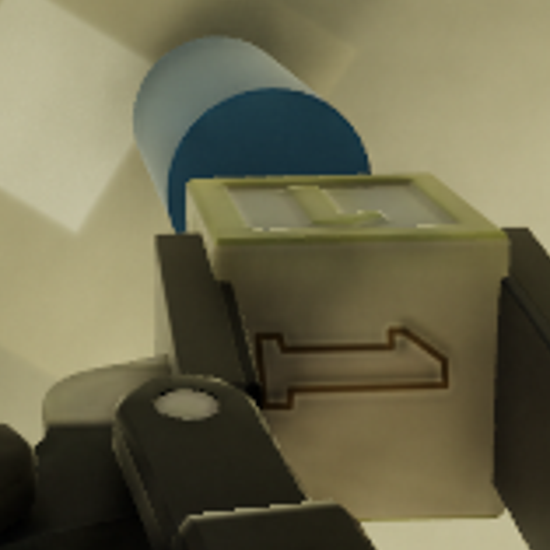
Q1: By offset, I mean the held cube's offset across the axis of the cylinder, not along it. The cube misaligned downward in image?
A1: Yes

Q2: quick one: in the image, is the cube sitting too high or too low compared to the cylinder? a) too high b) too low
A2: b

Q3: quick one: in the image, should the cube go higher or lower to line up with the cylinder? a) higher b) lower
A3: a

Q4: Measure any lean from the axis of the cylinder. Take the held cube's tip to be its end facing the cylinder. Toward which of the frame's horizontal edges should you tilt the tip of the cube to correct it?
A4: Toward the top edge

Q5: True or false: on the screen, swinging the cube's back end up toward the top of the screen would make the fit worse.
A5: True

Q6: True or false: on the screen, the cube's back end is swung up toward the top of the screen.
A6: True
